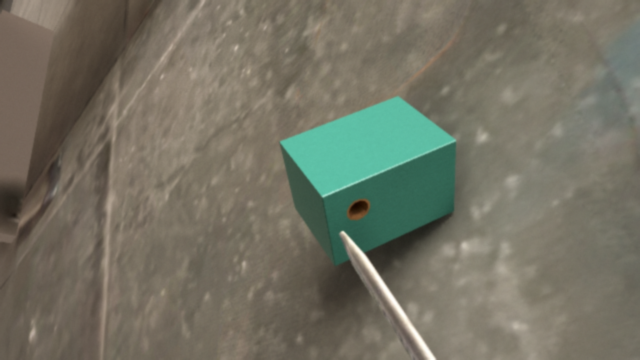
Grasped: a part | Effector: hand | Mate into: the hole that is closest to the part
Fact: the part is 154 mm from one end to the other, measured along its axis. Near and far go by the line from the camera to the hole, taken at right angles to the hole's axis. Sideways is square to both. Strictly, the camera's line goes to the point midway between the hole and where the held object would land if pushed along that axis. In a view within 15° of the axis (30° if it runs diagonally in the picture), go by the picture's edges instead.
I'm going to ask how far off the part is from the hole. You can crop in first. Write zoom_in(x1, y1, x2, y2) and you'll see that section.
zoom_in(290, 160, 410, 280)
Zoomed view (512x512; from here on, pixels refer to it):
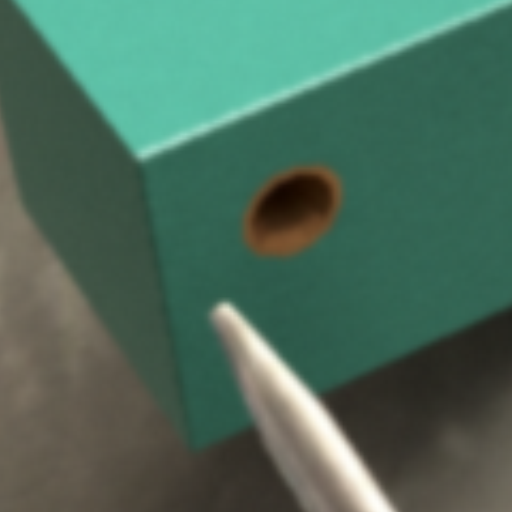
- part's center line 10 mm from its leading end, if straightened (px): [282, 395]
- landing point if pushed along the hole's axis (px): [181, 261]
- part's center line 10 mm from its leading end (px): [274, 395]
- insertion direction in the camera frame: [-0.42, -0.53, 0.74]
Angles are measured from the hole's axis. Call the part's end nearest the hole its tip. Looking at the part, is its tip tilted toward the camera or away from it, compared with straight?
away
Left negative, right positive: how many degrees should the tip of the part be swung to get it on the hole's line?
-3°
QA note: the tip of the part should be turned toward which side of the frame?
Left
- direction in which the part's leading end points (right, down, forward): [-0.36, -0.52, 0.78]
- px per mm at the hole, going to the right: 12.3
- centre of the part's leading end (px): [221, 314]
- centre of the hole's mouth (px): [292, 211]
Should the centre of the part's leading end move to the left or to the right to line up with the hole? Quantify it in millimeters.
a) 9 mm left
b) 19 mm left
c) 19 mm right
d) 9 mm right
d
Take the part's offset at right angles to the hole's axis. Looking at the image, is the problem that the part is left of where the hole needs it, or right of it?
It's left of it.
